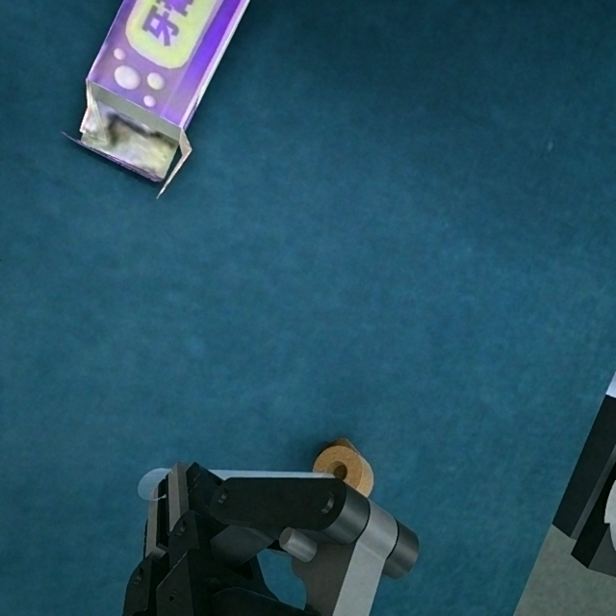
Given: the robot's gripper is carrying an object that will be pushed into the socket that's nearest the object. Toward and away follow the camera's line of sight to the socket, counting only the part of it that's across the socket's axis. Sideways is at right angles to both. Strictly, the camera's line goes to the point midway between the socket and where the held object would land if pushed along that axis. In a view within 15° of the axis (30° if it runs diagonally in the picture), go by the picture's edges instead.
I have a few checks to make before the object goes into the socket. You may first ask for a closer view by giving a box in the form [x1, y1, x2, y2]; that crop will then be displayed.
[280, 430, 380, 530]
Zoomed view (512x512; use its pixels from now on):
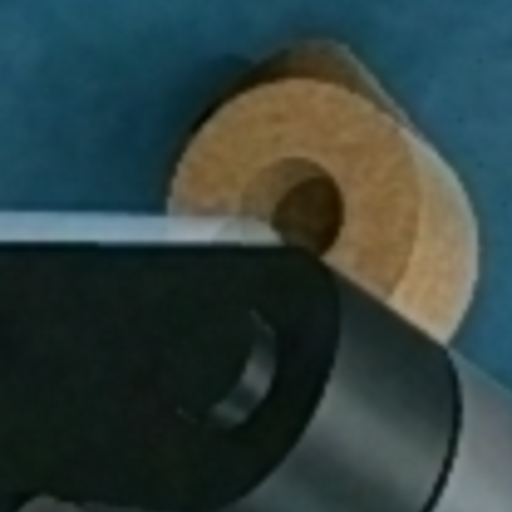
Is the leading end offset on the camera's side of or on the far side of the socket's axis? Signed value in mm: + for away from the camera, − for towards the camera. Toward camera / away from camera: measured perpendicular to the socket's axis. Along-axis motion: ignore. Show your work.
Leading end at (245, 261), socket at (291, 213)
Gap along the axis ≈ 3.7 mm
Pushed straight in, it lands at (255, 267)
Its miss has a component of 5.7 px away from the camera
Scale that way ≈ 7.25 px/mm
Offset = 5.7 / 7.25 = 0.8 mm
Answer: 0.8
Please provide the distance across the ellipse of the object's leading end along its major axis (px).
89
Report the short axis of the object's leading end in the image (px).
79
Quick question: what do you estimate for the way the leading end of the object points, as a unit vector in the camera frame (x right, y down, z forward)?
[0.38, 0.29, 0.88]
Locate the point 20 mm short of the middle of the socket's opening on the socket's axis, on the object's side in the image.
(239, 179)
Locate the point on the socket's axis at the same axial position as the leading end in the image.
(281, 207)
